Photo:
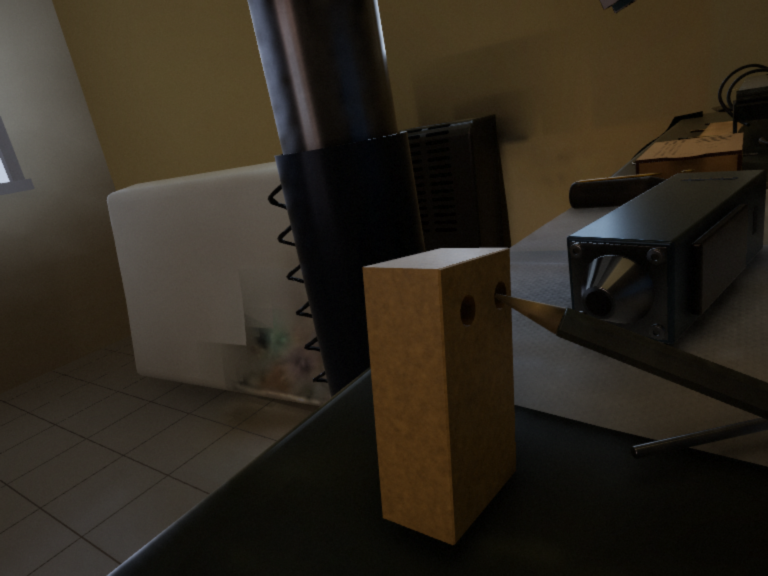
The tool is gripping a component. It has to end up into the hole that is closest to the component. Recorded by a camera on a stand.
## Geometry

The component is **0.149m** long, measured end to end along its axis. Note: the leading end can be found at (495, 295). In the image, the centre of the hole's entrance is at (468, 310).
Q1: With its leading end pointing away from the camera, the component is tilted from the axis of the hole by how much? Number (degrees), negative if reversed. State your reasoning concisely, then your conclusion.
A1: If it were straight, the component would be seen about 66° from end-on
It's seen about 83° from end-on
Its rear end leans 83 - 66 = 17° away from the camera, so its leading end points toward the camera
Final answer: -17
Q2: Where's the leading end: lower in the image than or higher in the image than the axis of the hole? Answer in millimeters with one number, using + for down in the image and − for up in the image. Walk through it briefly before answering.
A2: Leading end at (495, 295), hole at (468, 310)
Gap along the axis ≈ 4.6 mm
Pushed straight in, it lands at (478, 294)
Its miss has a component of 16.8 px up in the image
Scale that way ≈ 4.08 px/mm
Offset = 16.8 / 4.08 = 4.1 mm
Final answer: -4.1
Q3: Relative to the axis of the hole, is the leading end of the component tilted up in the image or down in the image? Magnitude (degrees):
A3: 18° up
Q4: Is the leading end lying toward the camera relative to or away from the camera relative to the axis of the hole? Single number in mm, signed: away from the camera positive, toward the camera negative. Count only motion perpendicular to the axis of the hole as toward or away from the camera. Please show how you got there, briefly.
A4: Leading end at (495, 295), hole at (468, 310)
Gap along the axis ≈ 4.6 mm
Pushed straight in, it lands at (478, 294)
Its miss has a component of 9.2 px away from the camera
Scale that way ≈ 1.83 px/mm
Offset = 9.2 / 1.83 = 5.0 mm
Final answer: 5.0
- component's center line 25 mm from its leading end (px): (599, 335)
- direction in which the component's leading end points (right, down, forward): [-0.88, -0.36, 0.32]
